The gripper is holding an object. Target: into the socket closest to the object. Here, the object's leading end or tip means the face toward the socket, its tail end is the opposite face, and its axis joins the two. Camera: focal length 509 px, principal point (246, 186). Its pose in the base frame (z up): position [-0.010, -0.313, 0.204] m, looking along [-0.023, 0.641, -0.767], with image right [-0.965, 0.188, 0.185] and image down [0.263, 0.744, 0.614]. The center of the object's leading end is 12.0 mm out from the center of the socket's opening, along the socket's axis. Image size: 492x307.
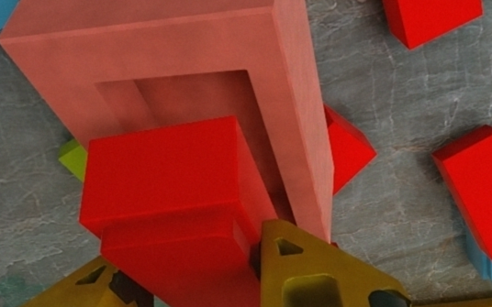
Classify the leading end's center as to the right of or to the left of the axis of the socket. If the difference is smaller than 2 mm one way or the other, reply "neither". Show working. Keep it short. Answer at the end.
Leading end at (205, 197), socket at (212, 167)
Gap along the axis ≈ 12.0 mm
Pushed straight in, it lands at (213, 160)
Its miss has a component of 0.0 px right
Scale that way ≈ 3.68 px/mm
Offset = 0.0 / 3.68 = 0.0 mm
Final answer: neither
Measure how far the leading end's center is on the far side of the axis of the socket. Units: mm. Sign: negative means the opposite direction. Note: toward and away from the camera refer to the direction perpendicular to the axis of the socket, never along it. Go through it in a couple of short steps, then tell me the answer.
Leading end at (205, 197), socket at (212, 167)
Gap along the axis ≈ 12.0 mm
Pushed straight in, it lands at (213, 160)
Its miss has a component of 7.8 px to the near side
Scale that way ≈ 2.08 px/mm
Offset = 7.8 / 2.08 = 3.8 mm
Final answer: -3.8
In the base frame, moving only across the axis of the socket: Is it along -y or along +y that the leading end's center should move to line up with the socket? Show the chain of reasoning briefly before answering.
Move right ≈ 0.0 mm, along [-0.89, 0.38, 0.25]
Move to the far side ≈ 3.7 mm, along [0.28, 0.89, -0.36]
y: 0.0 × 0.38 + 3.7 × 0.89 = 3.3 mm
Final answer: +y
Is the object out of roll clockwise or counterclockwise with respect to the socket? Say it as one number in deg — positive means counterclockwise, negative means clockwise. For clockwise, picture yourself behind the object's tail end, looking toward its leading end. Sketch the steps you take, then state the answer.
Across its leading end, its midline runs from (148, 205) to (266, 188)
Matched to the socket, that would run from (148, 206) to (265, 188)
So it's rolled about 1° clockwise
Final answer: -1
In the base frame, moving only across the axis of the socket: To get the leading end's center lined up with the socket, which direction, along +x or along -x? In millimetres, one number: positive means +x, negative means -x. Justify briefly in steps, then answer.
Move right ≈ 0.0 mm, along [-0.89, 0.38, 0.25]
Move to the far side ≈ 3.7 mm, along [0.28, 0.89, -0.36]
x: 0.0 × -0.89 + 3.7 × 0.28 = 1.0 mm
Final answer: 1.0
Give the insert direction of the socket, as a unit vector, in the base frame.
[-0.36, -0.25, -0.90]
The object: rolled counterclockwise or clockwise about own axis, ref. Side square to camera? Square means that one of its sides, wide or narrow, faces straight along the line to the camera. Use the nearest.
Counterclockwise
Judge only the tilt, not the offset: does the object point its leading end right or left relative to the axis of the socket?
Left
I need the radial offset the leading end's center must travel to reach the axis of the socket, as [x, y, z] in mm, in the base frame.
[1.1, 3.3, -1.3]
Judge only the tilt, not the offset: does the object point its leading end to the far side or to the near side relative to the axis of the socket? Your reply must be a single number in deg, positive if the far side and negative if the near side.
-2
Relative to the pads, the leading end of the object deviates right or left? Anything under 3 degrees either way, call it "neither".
neither
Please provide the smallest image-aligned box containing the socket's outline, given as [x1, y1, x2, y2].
[92, 68, 298, 229]
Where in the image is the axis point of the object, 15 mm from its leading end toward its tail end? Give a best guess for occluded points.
(205, 252)
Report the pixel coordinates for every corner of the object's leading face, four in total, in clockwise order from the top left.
(88, 139), (235, 114), (286, 237), (187, 249)
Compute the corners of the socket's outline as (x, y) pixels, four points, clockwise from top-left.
(92, 82), (246, 68), (298, 229), (190, 229)
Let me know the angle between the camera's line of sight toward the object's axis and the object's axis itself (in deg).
62 degrees
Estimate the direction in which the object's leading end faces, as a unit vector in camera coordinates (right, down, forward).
[-0.04, -0.87, 0.49]
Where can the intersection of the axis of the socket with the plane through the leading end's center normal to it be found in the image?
(204, 204)
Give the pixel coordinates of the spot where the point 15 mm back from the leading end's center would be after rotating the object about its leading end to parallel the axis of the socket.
(194, 250)
